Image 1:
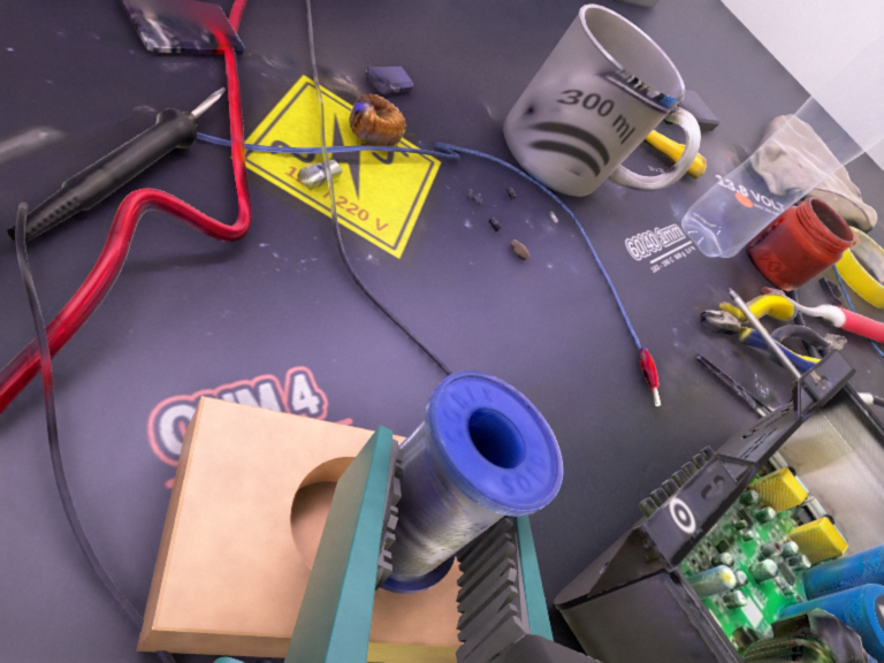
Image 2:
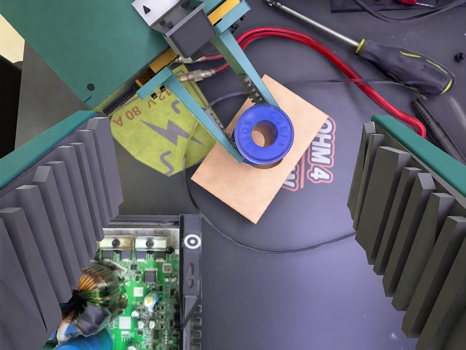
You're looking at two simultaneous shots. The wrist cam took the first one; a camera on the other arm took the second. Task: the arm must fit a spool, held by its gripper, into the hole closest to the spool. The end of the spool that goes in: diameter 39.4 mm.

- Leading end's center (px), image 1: [396, 527]
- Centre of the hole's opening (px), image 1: [357, 520]
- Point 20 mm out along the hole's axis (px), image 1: [382, 498]
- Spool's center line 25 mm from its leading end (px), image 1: [440, 487]
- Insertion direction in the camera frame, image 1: [-0.47, 0.54, 0.70]
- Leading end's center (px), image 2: [254, 140]
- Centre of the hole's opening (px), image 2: [263, 144]
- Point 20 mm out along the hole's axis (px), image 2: [265, 139]
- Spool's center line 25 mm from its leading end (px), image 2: [259, 138]
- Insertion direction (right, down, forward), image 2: [0.00, 0.11, 0.99]
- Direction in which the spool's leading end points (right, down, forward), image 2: [-0.07, -0.02, 1.00]
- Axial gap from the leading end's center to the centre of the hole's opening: 17.0 mm
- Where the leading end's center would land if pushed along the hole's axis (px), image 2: [253, 145]
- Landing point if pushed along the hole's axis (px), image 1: [373, 544]

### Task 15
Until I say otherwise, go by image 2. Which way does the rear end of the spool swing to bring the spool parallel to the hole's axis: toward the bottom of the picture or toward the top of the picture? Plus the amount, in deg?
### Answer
Up, 8°

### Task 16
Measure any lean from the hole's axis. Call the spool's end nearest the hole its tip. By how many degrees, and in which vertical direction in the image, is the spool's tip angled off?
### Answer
8° up

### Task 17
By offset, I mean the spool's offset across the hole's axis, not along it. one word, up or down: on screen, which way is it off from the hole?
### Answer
down

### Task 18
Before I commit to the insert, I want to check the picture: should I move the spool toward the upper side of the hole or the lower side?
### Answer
Move it toward the upper side in the picture.

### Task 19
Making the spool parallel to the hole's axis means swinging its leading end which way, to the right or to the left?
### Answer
Right

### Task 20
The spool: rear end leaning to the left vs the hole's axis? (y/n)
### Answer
No

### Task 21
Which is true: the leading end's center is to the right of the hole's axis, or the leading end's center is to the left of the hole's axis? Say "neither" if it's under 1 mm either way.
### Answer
Left

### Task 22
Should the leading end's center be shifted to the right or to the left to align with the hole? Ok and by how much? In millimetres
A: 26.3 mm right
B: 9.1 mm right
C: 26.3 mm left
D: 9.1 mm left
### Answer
B
